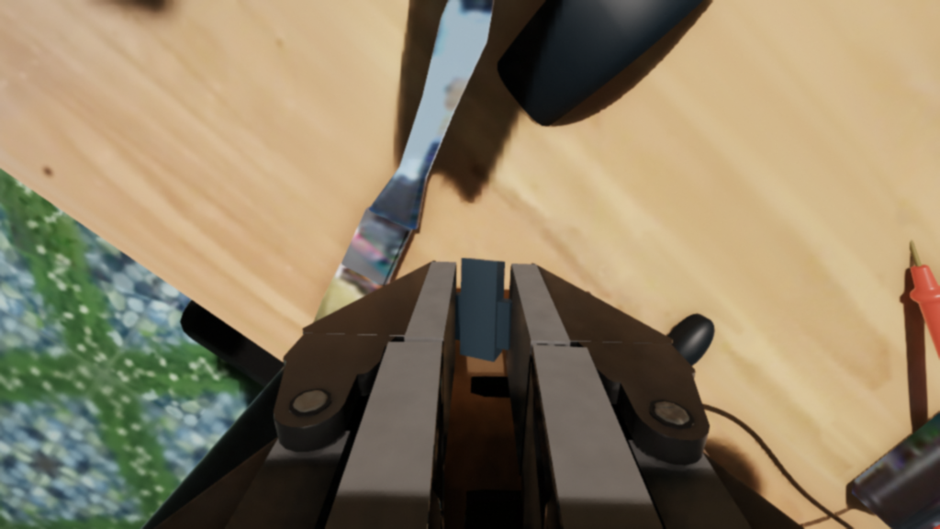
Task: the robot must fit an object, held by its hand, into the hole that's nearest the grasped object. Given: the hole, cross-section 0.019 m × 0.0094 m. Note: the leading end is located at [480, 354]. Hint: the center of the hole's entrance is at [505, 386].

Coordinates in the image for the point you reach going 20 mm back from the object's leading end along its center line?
[483, 275]
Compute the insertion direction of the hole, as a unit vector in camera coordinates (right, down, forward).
[-0.01, 0.95, 0.30]
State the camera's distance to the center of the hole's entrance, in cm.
10.9 cm
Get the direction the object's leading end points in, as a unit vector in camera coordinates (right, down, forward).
[-0.02, 0.98, 0.18]
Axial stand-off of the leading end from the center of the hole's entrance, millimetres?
13.6 mm
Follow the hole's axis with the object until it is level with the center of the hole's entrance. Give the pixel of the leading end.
[479, 400]
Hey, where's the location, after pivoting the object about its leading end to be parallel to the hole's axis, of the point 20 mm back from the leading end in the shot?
[482, 278]
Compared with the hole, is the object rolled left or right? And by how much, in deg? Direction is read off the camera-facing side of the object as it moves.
Left, 23.5°
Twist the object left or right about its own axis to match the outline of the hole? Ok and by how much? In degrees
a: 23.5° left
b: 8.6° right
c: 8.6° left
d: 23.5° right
d
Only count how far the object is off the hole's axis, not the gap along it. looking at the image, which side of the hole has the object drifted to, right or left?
left
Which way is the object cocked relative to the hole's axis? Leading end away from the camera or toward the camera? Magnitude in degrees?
Toward, 7.4°
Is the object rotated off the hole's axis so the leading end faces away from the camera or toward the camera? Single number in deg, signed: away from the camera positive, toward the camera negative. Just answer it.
-7.4
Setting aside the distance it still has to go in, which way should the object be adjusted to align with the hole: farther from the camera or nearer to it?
Farther
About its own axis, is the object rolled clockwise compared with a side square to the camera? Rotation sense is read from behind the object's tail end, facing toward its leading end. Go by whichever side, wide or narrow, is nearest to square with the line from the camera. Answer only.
Yes
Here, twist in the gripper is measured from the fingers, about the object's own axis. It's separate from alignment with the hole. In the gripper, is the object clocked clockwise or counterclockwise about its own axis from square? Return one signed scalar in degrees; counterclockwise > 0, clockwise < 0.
-24.1
